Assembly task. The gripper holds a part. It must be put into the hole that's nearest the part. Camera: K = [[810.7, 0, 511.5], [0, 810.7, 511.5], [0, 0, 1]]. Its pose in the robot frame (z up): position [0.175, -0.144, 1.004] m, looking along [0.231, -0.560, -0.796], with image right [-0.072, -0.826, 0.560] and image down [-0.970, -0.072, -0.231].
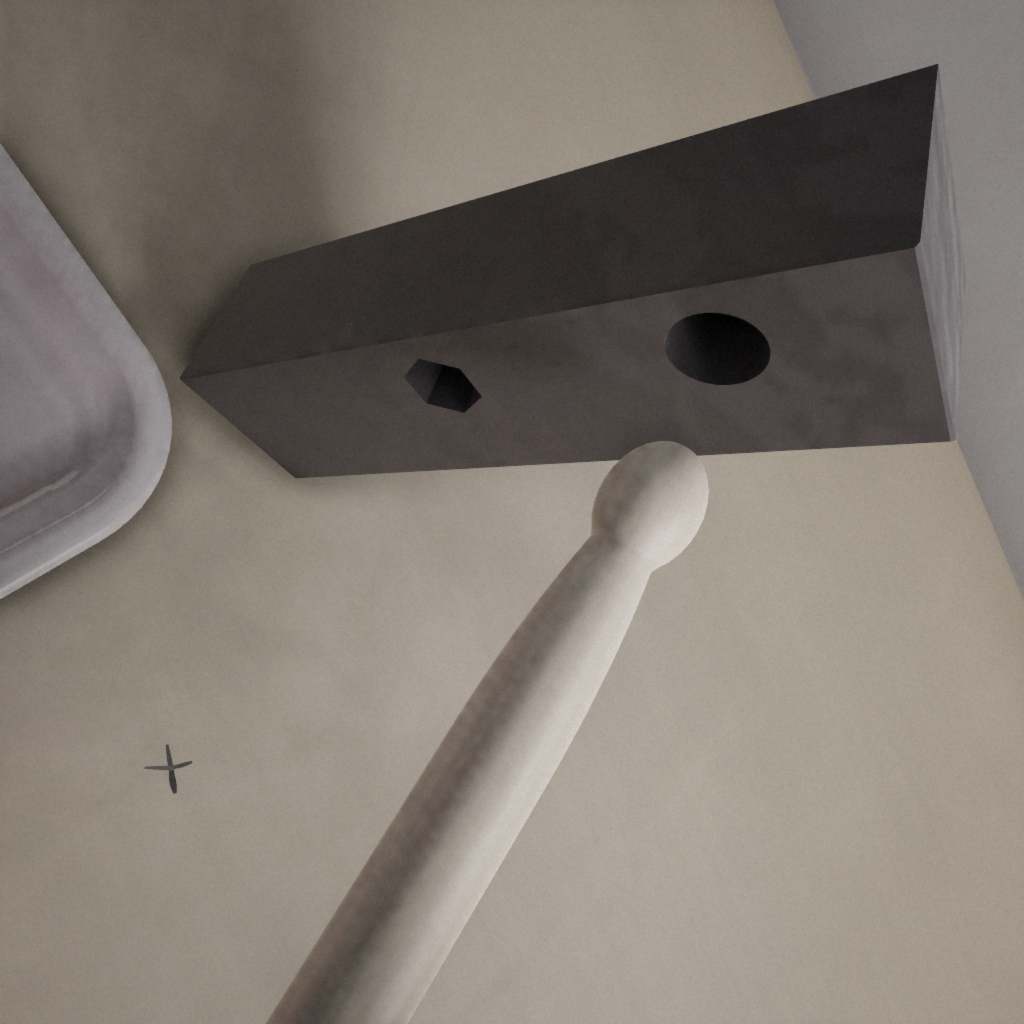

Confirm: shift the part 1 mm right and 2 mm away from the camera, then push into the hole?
Not yet. That move goes the wrong way. Swing the part's tail end 16° right and 11° towards the camera, pivoting on its leading end. Shift the part 1 mm right and 2 mm towards the camera. Then push it straight in.
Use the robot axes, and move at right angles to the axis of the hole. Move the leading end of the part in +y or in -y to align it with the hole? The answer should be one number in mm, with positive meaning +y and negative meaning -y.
1
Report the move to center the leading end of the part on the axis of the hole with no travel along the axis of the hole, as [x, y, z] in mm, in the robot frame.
[0.3, 0.7, 2.6]
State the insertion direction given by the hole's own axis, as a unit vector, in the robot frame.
[0.90, -0.44, 0.00]
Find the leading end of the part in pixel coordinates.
(684,449)
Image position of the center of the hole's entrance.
(716,350)
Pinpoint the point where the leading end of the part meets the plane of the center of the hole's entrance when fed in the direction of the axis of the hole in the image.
(706,360)
